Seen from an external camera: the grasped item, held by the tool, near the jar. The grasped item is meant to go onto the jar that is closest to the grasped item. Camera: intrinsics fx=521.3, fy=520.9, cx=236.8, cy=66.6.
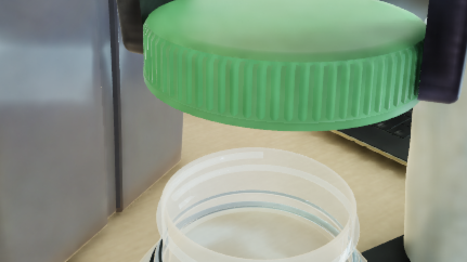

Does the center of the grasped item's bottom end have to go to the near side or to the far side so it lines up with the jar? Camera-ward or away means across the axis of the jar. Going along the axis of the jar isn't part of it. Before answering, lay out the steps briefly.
Leading end at (282, 68), jar at (258, 194)
Gap along the axis ≈ 34.3 mm
Pushed straight on, it lands at (276, 201)
Its miss has a component of 5.8 px to the near side
Scale that way ≈ 2.42 px/mm
Offset = 5.8 / 2.42 = 2.4 mm
=> far side
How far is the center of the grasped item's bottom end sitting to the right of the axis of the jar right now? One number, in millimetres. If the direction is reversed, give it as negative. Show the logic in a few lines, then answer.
Leading end at (282, 68), jar at (258, 194)
Gap along the axis ≈ 34.3 mm
Pushed straight on, it lands at (276, 201)
Its miss has a component of 18.5 px right
Scale that way ≈ 4.12 px/mm
Offset = 18.5 / 4.12 = 4.5 mm
=> 4.5
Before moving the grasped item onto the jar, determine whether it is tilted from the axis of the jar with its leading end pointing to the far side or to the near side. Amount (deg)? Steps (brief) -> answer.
If it were straight, the grasped item would be seen about 69° from end-on
It's seen about 70° from end-on
Its back end leans 70 - 69 = 1° to the far side, so its leading end points to the near side
=> 1 degree to the near side
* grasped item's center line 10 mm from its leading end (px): (284, 24)
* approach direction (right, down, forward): [-0.01, 0.93, 0.36]
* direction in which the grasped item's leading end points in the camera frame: [-0.01, 0.94, 0.34]
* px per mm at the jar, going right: 4.1
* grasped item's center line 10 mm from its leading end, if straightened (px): (284, 24)
